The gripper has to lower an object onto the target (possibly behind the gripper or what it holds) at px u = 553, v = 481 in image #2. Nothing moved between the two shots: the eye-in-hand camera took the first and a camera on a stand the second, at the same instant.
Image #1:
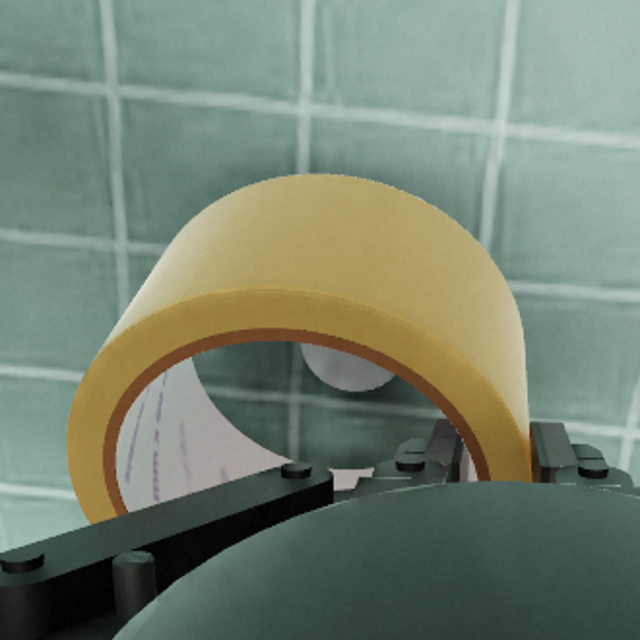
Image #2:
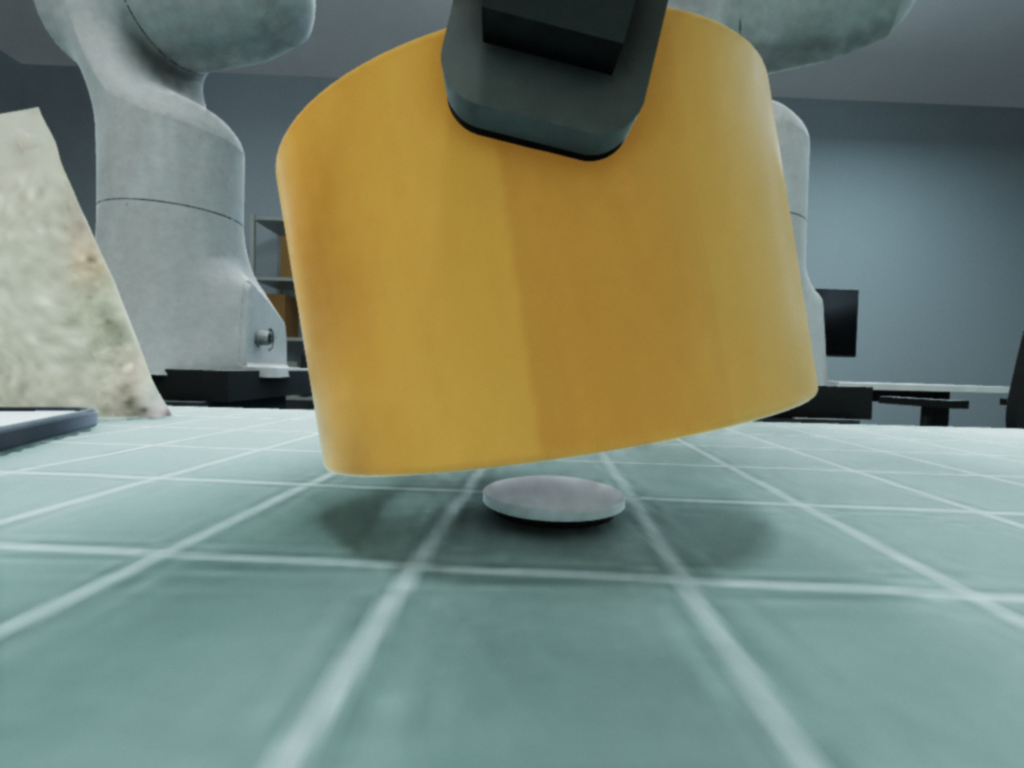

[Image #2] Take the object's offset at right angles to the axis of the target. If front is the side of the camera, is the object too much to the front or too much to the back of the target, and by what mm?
Too much to the back, 3.7 mm.

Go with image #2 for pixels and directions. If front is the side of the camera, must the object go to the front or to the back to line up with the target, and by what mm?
To the front, 3.7 mm.

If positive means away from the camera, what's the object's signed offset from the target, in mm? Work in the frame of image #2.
+3.7 mm

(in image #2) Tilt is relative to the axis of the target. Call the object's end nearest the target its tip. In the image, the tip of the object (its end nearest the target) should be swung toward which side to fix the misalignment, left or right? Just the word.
left

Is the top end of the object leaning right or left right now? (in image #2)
Left

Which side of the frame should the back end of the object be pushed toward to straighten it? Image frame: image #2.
Right

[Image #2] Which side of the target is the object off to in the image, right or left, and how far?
Right, 1.2 mm

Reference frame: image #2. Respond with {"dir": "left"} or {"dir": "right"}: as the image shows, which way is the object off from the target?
{"dir": "right"}

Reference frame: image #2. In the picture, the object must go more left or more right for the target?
More left
